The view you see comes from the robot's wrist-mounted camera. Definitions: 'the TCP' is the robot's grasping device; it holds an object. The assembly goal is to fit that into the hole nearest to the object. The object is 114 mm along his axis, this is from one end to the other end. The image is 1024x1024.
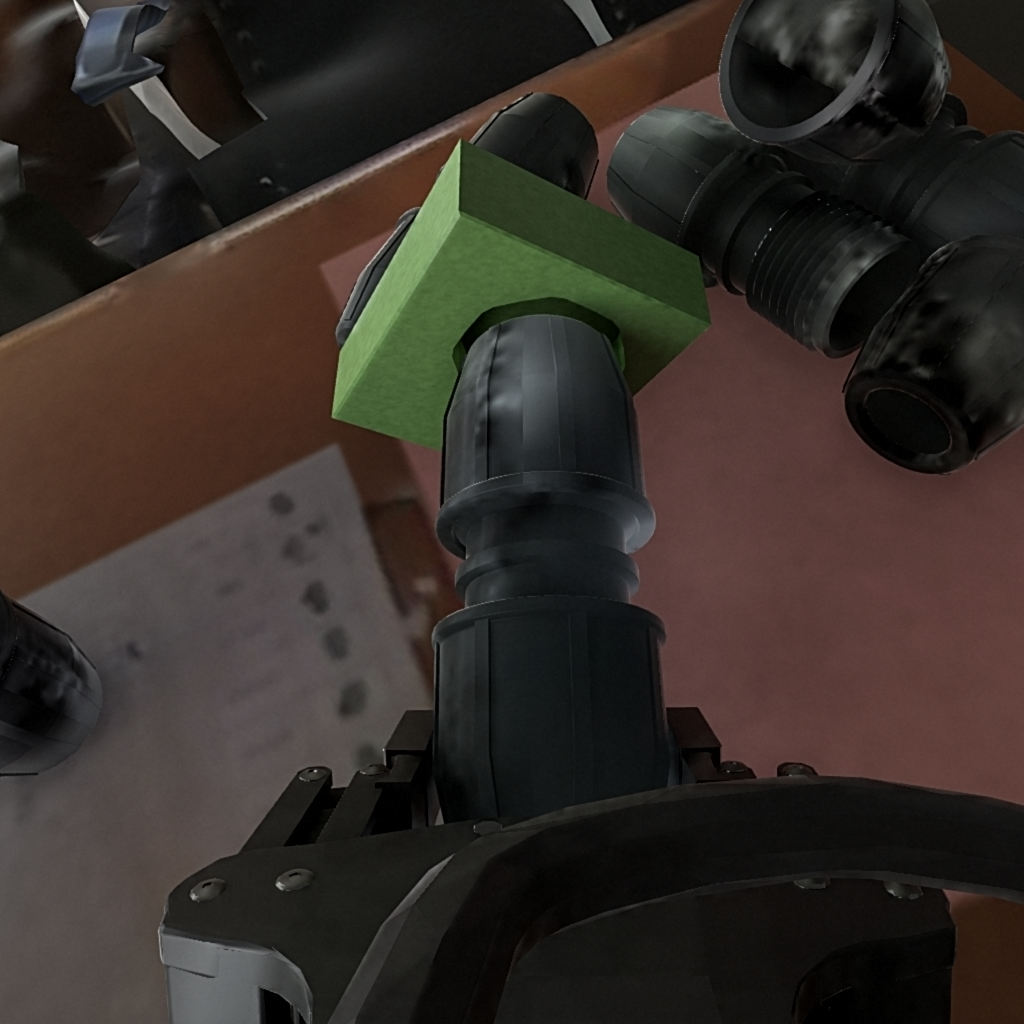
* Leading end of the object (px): x=539, y=358
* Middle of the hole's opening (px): x=539, y=361
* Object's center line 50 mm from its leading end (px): x=545, y=551
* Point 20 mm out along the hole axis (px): x=542, y=427
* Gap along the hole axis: 3 mm
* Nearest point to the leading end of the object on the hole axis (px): x=539, y=369
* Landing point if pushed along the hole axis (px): x=539, y=349
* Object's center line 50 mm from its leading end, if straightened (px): x=547, y=541
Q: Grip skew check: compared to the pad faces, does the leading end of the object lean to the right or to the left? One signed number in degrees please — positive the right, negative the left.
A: -1
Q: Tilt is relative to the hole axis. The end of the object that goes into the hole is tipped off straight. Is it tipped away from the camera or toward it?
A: toward
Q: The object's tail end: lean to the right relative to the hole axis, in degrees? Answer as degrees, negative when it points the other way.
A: 0
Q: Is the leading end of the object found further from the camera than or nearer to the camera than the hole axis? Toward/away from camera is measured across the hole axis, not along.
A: Nearer
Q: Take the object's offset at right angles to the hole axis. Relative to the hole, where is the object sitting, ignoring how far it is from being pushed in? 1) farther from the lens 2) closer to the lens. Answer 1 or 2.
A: 2
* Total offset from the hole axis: 4 mm
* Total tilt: 5 deg
